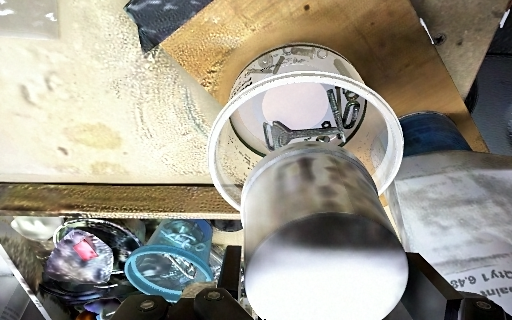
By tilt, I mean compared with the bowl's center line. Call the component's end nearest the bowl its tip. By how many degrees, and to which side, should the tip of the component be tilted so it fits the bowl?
4° to the right

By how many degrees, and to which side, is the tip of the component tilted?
4° to the left

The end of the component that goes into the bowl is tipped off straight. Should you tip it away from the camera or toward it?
toward

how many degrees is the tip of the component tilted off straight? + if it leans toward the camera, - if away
-16°

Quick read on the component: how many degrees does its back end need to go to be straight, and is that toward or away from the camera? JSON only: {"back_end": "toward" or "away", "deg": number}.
{"back_end": "away", "deg": 16}
